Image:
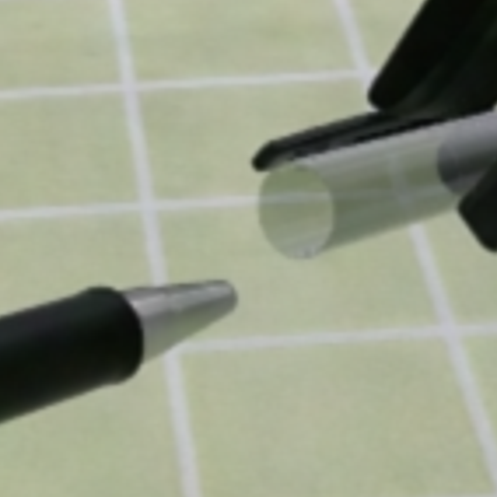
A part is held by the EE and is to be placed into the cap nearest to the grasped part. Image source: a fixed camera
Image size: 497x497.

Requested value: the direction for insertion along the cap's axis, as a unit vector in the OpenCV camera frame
[0.72, -0.28, 0.63]
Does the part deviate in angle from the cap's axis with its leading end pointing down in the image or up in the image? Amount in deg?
0°
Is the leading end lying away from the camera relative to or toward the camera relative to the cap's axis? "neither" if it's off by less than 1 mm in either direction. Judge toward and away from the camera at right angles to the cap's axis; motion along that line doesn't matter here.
toward
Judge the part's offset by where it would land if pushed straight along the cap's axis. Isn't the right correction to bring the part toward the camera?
No
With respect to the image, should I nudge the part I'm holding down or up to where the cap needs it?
up
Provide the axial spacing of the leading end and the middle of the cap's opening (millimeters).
18.8 mm
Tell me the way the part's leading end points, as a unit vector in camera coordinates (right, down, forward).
[0.73, -0.29, 0.62]
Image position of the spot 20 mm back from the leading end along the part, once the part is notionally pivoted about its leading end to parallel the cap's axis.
(71, 345)
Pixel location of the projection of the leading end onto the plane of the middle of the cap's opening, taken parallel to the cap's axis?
(348, 257)
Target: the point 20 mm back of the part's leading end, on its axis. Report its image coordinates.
(70, 346)
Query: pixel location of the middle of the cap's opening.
(295, 211)
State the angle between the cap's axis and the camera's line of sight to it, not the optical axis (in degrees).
38°
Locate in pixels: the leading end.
(225, 296)
